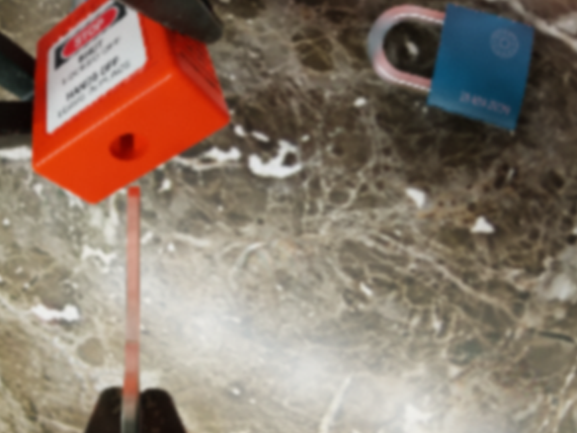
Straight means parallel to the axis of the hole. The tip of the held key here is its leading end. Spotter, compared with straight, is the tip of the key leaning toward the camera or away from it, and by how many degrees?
Toward the camera, 17°

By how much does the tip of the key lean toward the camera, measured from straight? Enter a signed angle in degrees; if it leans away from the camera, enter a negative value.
17°

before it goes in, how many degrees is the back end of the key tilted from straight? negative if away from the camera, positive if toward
-17°

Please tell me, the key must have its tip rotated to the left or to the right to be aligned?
To the left.

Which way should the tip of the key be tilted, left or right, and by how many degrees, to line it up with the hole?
Left, 8 degrees
